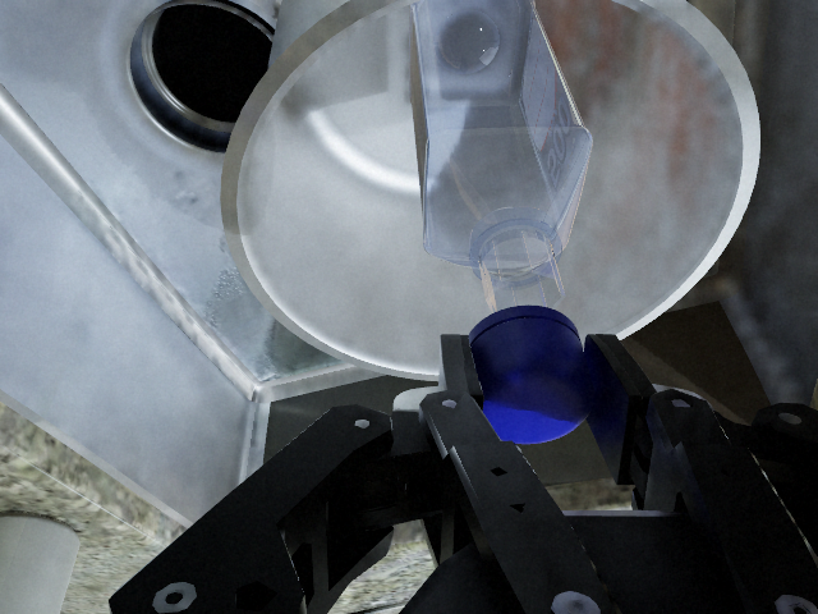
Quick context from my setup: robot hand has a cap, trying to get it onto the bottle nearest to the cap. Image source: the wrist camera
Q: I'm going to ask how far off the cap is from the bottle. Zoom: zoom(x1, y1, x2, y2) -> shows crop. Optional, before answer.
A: zoom(350, 80, 720, 450)
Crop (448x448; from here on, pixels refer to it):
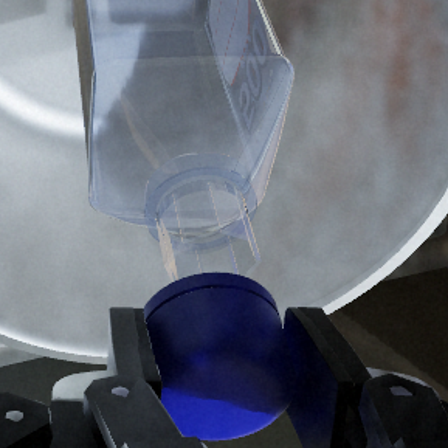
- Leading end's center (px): (207, 325)
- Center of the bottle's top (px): (212, 263)
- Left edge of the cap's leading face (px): (139, 338)
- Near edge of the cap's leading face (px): (195, 274)
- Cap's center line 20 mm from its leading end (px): (221, 393)
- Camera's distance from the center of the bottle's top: 21.1 cm
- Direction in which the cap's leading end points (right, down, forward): [-0.01, -0.66, 0.76]
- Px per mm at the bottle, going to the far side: 2.5
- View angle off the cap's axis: 46 degrees
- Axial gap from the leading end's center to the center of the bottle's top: 0.032 m
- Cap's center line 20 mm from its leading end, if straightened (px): (223, 400)

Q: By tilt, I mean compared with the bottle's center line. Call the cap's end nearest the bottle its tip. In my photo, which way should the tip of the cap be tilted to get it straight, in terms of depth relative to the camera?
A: Toward the camera

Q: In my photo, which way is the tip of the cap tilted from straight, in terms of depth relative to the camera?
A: Away from the camera

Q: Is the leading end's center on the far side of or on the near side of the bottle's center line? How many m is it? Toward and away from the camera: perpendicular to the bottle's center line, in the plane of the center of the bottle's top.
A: Near side, 0.017 m

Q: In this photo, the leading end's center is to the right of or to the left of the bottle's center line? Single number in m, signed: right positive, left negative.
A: -0.004

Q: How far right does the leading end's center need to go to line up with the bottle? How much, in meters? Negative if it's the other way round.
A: 0.004
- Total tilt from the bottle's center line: 7 degrees
